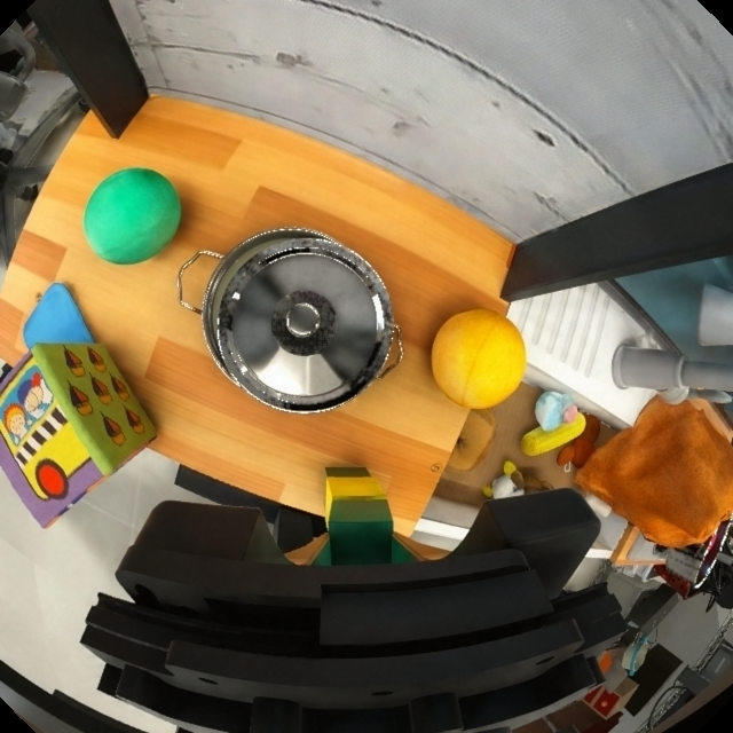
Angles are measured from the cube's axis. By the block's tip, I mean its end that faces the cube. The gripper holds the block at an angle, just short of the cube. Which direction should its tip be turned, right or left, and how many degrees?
Left, 7 degrees

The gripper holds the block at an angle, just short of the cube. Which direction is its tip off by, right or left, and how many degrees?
Right, 7 degrees

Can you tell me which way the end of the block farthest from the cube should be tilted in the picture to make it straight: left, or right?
Right

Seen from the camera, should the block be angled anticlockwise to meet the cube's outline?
No

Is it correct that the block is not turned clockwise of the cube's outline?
Yes

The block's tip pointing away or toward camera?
away
